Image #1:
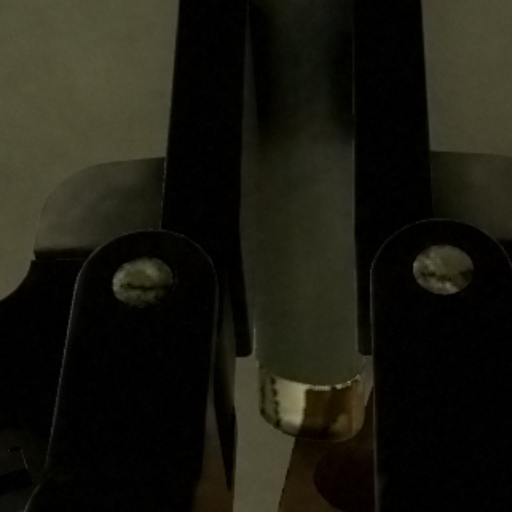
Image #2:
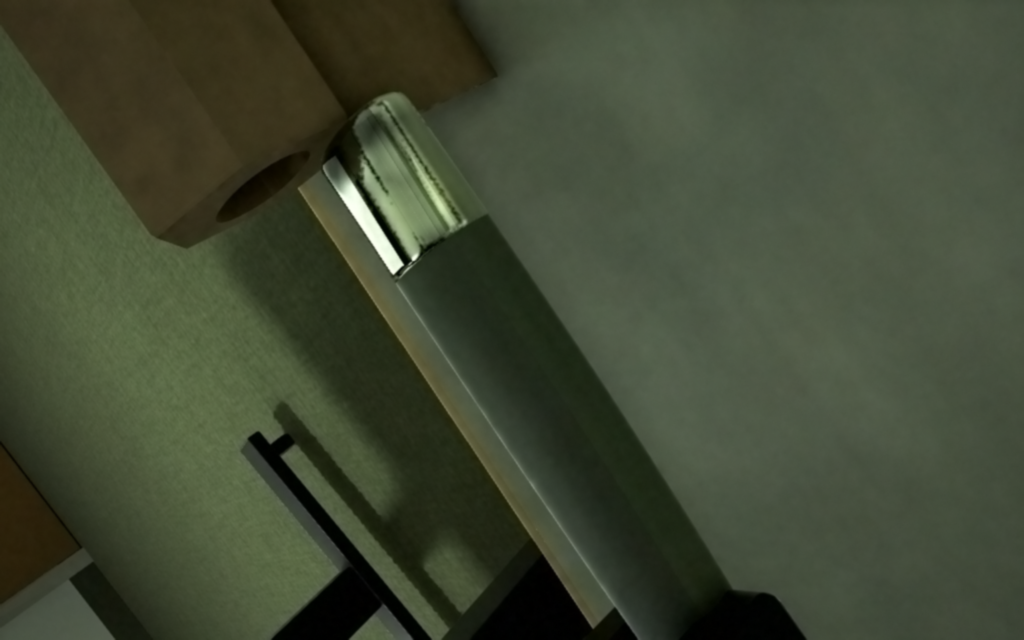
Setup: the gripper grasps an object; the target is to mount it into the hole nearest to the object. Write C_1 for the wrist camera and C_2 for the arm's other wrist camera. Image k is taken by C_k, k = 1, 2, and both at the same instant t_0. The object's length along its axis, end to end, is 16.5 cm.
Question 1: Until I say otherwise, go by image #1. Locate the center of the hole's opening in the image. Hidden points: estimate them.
(371, 484)
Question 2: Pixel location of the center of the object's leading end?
(311, 415)
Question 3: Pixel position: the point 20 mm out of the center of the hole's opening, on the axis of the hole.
(386, 408)
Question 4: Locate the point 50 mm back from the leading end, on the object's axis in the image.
(307, 207)
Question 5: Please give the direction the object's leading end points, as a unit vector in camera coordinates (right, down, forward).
[0.03, 0.67, 0.74]
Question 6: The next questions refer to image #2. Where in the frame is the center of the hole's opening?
(262, 187)
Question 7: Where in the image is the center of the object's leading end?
(357, 127)
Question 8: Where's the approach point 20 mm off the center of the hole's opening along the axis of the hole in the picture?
(359, 327)
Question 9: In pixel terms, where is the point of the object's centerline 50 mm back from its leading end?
(599, 489)
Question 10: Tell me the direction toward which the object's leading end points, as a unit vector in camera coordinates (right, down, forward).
[-0.56, -0.83, -0.01]
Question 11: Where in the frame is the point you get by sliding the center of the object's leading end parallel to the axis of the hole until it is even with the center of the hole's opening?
(352, 120)
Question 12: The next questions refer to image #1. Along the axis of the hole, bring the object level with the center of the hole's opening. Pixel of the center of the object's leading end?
(310, 418)
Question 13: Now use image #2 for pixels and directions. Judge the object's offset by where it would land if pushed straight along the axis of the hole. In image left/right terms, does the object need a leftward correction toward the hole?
Yes
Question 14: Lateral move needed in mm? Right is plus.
-13.0 mm
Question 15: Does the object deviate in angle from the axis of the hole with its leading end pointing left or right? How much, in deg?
0°
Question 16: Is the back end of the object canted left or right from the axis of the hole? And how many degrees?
0°
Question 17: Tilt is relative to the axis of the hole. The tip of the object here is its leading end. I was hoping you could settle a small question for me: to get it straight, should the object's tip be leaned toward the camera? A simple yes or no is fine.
Yes
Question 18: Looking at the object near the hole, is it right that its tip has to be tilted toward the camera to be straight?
Yes
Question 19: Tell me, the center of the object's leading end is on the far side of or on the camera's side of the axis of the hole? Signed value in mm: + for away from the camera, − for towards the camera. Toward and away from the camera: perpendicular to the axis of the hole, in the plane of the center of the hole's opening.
-4.5
